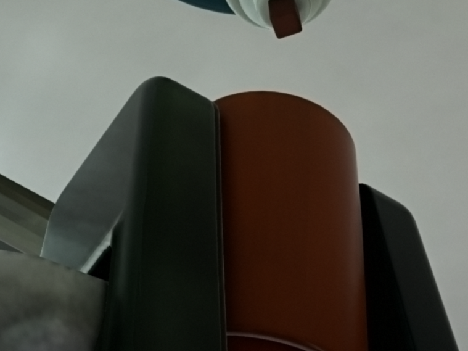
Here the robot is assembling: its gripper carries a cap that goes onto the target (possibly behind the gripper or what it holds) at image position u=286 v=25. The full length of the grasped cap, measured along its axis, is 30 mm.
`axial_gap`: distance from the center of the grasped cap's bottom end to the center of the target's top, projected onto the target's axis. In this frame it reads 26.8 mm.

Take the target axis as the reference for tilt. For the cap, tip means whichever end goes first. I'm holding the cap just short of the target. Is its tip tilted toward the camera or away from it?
Toward the camera.

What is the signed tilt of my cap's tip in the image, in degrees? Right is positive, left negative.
8°

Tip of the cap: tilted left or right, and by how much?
Right by 8°

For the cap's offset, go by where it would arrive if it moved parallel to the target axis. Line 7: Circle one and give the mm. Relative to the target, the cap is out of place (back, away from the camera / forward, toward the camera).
Back, away from the camera, 2.0 mm

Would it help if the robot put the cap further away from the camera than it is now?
No

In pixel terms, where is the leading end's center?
(267, 152)

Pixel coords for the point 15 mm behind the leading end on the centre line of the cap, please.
(255, 277)

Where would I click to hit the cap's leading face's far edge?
(277, 208)

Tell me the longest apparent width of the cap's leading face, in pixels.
177

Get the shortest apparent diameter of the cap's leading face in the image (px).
118

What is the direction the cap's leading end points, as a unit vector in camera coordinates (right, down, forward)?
[0.12, -0.65, 0.75]

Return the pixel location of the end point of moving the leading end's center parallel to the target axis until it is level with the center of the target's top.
(259, 41)
